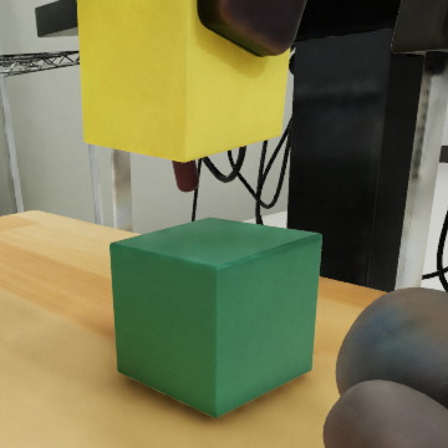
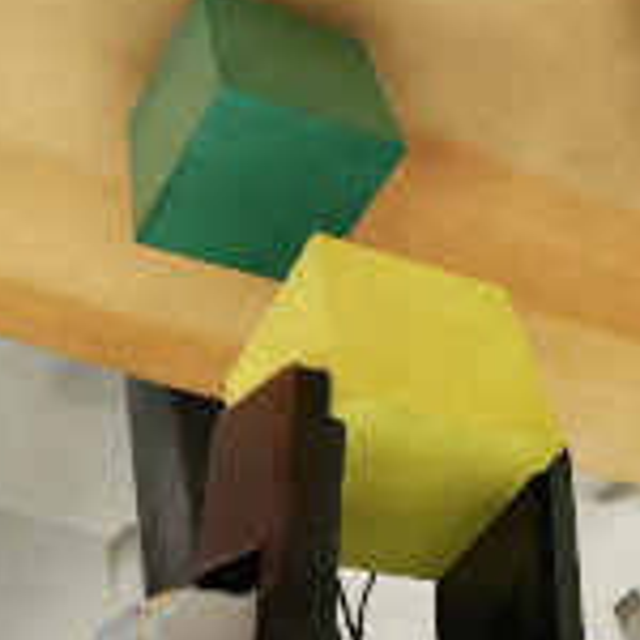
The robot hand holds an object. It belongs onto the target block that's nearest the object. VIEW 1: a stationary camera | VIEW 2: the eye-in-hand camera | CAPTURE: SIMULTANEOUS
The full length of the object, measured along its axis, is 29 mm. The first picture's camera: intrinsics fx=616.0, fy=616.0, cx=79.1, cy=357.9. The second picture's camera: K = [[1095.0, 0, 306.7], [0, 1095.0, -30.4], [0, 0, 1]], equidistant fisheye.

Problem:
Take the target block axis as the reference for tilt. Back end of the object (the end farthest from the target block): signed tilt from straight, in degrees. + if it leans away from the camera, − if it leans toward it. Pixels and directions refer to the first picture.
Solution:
-6°
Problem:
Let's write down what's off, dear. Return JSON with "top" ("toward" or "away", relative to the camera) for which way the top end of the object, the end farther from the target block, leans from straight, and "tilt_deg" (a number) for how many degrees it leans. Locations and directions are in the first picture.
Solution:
{"top": "toward", "tilt_deg": 6}
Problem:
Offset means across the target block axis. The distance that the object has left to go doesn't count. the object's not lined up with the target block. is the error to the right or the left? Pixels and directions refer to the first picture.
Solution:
to the left
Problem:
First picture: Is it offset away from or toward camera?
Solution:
Away
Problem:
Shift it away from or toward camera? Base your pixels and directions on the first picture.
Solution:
Toward
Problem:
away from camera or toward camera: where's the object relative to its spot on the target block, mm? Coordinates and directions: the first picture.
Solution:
away from camera, 14.2 mm
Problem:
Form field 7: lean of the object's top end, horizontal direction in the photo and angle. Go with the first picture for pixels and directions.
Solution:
Right, 3°
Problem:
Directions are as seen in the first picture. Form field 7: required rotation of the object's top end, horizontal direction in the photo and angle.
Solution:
Left, 3°
